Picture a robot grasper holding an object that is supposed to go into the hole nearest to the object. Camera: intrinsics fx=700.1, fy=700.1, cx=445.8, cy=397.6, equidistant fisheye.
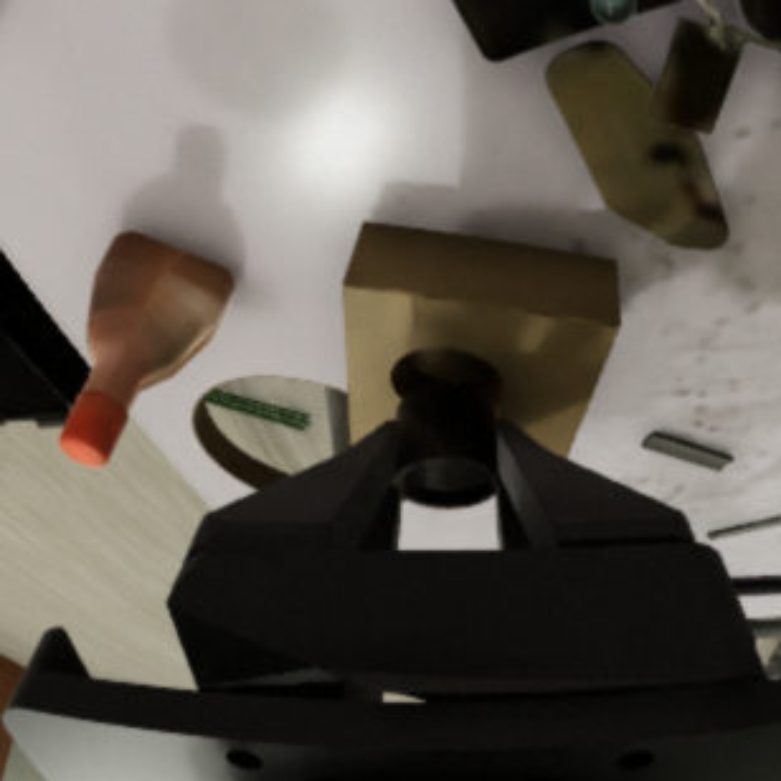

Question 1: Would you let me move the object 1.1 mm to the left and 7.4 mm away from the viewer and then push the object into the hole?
Not yet. That move goes the wrong way. Tilt the object's tail end 7.6° to the left, pivoting on its leading end. Move the object 1.1 mm to the left and 7.4 mm toward the viewer. Then push it straight in.
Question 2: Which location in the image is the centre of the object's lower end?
[447, 413]
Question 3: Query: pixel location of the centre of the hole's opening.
[446, 385]
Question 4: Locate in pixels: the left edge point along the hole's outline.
[390, 376]
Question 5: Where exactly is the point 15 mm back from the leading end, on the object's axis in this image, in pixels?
[447, 468]
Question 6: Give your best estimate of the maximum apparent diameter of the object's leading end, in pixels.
102 px
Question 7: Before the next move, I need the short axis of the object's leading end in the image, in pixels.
59 px
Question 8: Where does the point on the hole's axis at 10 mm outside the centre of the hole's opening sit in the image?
[441, 420]
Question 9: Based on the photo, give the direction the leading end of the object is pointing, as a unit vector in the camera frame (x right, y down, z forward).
[0.00, -0.81, 0.59]
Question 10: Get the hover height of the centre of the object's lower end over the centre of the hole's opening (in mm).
2.5 mm
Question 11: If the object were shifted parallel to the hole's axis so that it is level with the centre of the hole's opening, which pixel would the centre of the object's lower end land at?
[448, 405]
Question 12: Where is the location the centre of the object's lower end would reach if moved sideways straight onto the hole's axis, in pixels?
[445, 394]
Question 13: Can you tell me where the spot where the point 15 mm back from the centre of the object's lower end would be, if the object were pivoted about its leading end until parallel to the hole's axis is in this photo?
[438, 467]
